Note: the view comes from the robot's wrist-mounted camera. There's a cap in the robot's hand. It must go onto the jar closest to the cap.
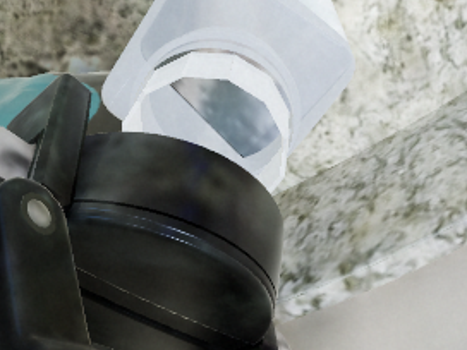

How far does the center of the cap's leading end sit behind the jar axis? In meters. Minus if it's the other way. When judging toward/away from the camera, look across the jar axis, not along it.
-0.003
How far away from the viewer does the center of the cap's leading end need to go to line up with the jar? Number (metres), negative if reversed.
0.003
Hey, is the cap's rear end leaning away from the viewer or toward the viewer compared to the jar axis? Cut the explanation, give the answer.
Away
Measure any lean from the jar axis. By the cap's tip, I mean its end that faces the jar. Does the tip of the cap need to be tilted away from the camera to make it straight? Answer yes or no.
yes
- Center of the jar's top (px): (203, 151)
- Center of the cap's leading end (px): (155, 221)
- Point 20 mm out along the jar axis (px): (190, 191)
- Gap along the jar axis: 0.039 m
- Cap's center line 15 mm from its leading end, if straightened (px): (136, 268)
